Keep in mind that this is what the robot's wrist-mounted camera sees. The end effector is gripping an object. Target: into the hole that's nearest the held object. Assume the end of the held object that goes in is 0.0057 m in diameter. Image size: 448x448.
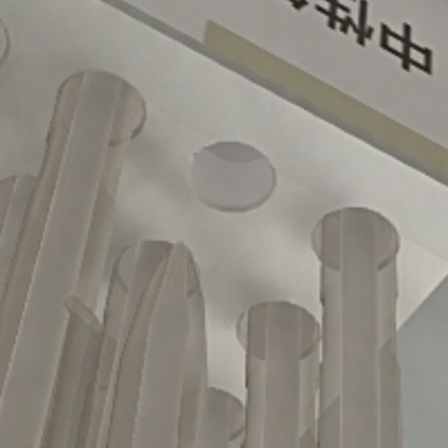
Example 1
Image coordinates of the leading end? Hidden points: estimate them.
(180, 241)
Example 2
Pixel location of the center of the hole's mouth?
(230, 177)
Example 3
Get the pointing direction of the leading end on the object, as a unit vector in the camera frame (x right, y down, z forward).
[0.01, -0.67, 0.75]
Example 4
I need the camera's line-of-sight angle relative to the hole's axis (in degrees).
38
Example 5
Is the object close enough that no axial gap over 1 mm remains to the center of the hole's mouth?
no
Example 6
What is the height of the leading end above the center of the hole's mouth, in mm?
16.6
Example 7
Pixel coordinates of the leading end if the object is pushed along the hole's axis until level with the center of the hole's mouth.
(195, 148)
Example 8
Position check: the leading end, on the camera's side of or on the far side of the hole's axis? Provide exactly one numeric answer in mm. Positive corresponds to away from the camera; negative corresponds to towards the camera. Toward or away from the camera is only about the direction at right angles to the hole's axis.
-3.3
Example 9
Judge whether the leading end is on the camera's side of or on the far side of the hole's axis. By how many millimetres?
3.3 mm to the camera's side
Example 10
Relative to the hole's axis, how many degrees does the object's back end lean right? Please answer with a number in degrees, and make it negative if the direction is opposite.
1
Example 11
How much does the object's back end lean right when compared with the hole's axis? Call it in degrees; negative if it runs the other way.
1
